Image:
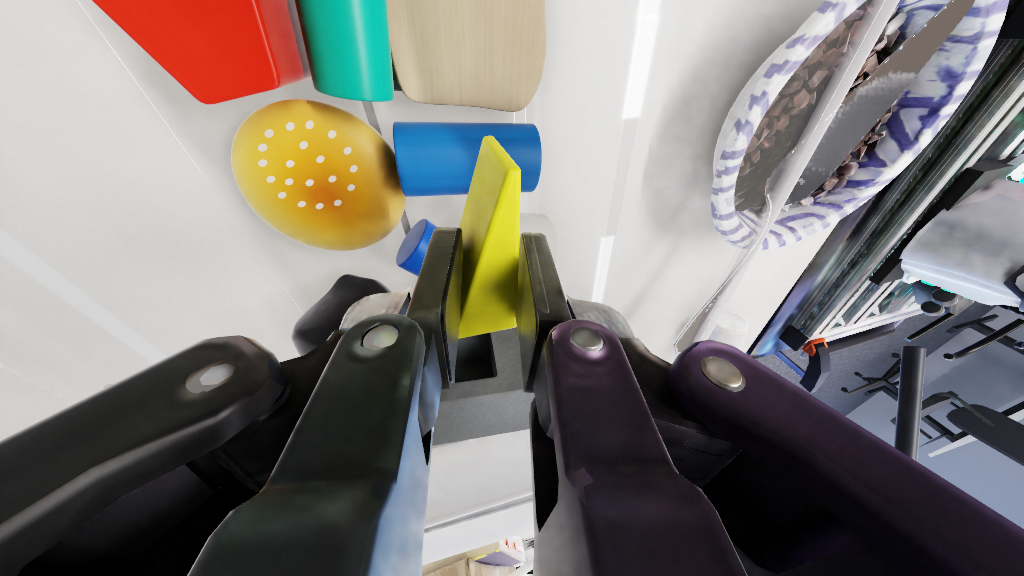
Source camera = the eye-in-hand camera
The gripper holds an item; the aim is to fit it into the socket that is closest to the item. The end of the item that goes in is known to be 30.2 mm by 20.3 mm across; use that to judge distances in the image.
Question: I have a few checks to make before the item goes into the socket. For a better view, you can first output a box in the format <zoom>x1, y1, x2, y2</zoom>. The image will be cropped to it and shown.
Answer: <zoom>190, 6, 760, 576</zoom>
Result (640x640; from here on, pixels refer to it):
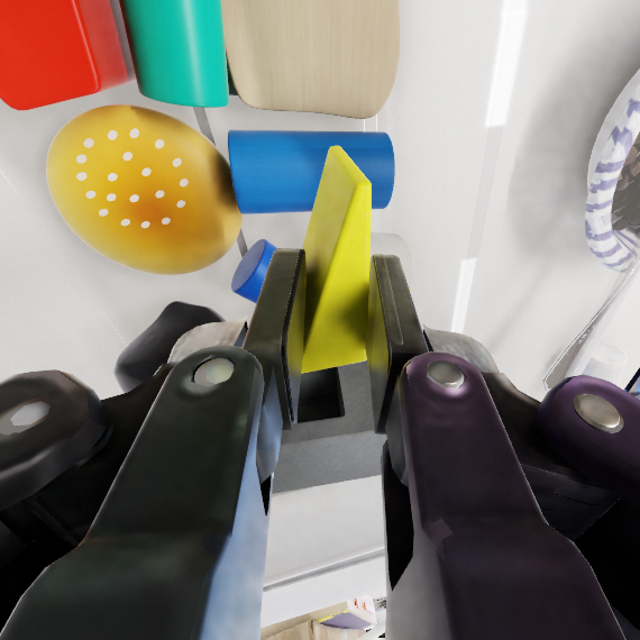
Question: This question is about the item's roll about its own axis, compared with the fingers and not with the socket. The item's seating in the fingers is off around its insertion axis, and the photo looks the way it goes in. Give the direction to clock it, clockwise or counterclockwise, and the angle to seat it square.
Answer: clockwise, 11°
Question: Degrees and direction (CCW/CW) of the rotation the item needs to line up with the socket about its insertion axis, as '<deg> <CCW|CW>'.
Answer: 4 CW
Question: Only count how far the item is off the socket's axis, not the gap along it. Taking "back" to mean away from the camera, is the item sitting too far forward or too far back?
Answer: too far forward
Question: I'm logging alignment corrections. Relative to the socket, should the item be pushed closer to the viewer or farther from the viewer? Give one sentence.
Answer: It should be pushed farther from the viewer.
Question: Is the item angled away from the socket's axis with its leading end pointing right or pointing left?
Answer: right
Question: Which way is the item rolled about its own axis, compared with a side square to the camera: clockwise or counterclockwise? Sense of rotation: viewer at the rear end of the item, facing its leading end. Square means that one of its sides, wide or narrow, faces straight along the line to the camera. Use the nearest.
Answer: counterclockwise
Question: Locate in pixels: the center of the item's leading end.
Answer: (323,332)
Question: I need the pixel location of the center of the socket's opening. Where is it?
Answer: (315,388)
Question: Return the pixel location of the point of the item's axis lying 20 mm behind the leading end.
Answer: (316,275)
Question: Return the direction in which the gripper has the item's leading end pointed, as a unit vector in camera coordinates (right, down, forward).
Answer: [0.01, 0.77, 0.64]
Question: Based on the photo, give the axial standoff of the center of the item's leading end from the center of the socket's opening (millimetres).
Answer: 48.2
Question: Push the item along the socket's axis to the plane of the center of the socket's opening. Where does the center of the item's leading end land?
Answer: (330,424)
